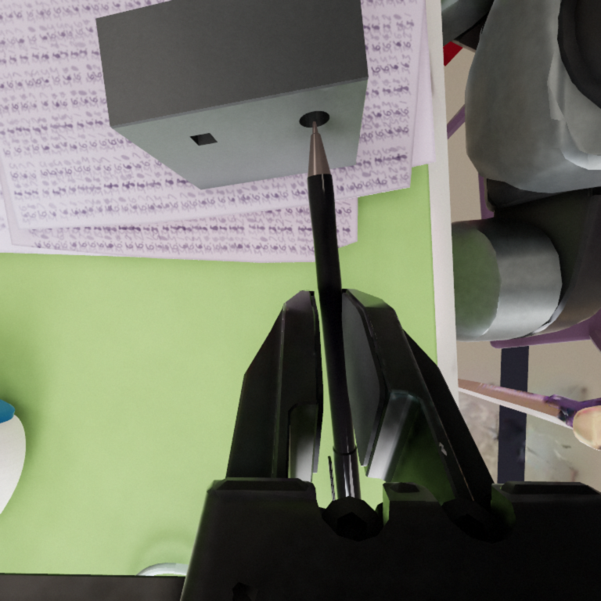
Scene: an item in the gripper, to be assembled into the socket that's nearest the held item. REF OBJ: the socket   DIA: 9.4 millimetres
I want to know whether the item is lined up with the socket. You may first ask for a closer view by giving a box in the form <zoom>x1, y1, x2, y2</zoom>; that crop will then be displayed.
<zoom>240, 60, 390, 210</zoom>
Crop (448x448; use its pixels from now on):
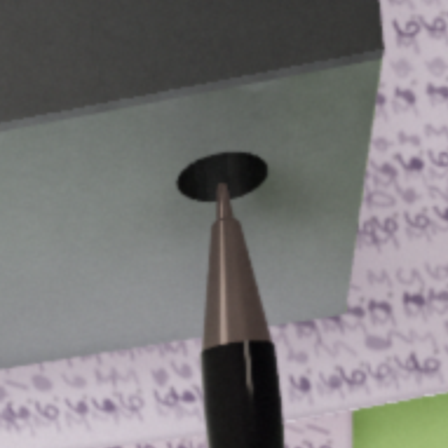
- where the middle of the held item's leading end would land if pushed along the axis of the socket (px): [219, 166]
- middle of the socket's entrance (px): [222, 178]
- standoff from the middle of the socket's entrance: 1.6 mm
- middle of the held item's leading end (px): [221, 182]
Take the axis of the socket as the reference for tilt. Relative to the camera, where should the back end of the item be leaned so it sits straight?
Toward the camera
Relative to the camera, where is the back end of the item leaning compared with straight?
Away from the camera
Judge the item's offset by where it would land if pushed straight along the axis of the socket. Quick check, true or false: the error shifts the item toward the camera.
True
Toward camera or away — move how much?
2.3 mm away from the camera.
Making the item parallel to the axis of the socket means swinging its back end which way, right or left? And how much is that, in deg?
right, 1 deg
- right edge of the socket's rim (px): [268, 170]
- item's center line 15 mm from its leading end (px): [236, 339]
